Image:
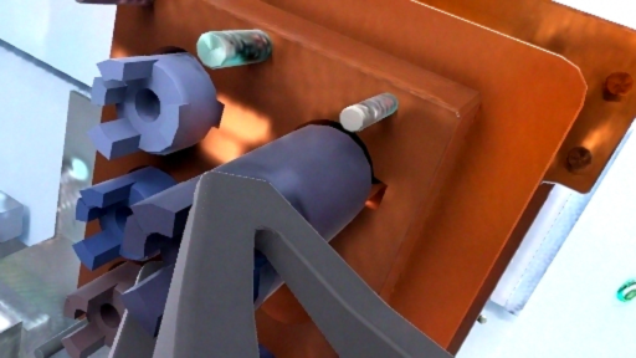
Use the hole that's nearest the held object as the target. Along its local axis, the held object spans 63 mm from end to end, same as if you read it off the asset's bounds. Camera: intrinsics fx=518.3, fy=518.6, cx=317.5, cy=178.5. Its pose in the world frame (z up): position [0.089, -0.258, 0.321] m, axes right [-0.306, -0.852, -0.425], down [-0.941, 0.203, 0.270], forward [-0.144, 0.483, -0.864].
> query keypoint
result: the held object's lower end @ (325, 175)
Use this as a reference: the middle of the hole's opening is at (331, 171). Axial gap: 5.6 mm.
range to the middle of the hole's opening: 14.9 cm
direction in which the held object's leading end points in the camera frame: [0.46, -0.31, 0.83]
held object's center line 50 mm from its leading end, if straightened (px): (218, 243)
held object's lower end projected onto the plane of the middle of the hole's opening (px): (333, 170)
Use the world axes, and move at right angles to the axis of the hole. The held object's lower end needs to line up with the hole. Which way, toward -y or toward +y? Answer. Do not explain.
+y
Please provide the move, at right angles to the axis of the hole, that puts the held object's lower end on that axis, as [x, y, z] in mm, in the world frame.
[-0.3, 0.7, 0.0]
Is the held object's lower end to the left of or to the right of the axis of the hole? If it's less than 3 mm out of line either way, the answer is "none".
none
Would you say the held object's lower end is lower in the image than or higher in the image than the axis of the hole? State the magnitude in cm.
0.0 cm
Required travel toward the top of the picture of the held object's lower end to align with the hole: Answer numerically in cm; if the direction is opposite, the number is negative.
0.0
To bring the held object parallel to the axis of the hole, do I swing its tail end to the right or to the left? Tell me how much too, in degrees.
right, 2.3°
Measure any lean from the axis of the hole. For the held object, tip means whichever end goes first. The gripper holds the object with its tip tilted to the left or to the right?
The tip is tilted to the right.
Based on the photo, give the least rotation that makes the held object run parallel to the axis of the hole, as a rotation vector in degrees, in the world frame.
[3, 2, 0]
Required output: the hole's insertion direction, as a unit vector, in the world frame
[0.00, 0.00, -1.00]
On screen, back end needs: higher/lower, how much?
Higher, 2.6°
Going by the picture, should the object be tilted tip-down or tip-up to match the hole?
tip-down
